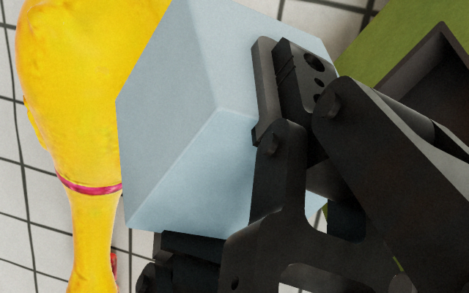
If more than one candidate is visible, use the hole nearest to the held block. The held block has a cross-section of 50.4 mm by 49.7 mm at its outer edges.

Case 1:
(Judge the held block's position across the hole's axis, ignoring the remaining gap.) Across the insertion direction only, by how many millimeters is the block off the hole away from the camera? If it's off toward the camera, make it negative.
+18.9 mm
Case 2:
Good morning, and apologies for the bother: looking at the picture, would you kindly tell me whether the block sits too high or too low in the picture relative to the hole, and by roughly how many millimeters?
Too low, by 12.8 mm
